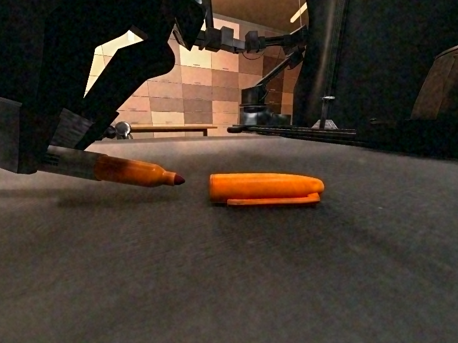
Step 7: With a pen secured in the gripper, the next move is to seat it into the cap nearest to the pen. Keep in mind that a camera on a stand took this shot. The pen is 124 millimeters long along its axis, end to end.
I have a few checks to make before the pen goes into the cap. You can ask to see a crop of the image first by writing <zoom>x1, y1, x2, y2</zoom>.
<zoom>140, 120, 240, 220</zoom>
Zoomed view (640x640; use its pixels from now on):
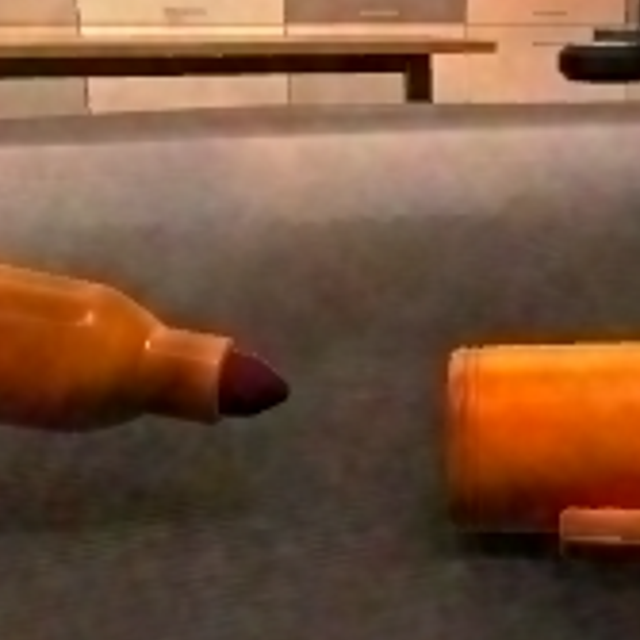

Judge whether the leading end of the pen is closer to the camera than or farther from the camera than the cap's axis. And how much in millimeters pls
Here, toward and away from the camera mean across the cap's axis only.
Hard to tell from this view: probably between 9 mm closer and 5 mm farther. A closer look or another angle would help.

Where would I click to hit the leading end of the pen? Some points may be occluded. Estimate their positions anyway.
(289, 393)

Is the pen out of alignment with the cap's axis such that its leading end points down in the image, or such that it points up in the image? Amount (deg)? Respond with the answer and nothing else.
down, 10°

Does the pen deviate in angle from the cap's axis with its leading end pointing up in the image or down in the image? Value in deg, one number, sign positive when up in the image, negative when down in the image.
-10

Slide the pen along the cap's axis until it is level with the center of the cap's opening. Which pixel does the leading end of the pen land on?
(454, 391)

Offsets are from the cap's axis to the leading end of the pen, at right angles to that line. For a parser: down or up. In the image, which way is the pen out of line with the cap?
up

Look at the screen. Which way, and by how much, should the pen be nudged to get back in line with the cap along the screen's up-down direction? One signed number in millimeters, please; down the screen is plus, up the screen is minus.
+3 mm

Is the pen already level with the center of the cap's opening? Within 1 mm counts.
no

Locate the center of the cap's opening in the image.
(454, 438)

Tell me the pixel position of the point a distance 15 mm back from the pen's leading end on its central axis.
(79, 358)

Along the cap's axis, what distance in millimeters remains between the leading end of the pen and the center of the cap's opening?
12 mm

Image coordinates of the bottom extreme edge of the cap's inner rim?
(454, 517)

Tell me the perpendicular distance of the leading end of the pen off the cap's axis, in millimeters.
4 mm
